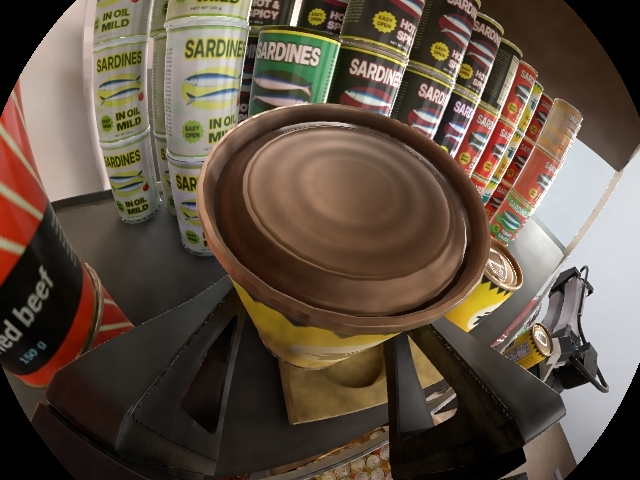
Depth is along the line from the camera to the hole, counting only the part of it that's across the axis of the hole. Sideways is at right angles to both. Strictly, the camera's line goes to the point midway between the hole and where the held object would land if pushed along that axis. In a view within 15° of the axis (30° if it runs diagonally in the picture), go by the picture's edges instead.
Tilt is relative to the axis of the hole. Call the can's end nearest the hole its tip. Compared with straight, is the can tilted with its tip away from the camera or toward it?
It's tilted with its tip away from the camera.
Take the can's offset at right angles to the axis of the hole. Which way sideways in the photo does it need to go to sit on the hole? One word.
right
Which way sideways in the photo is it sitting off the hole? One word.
left
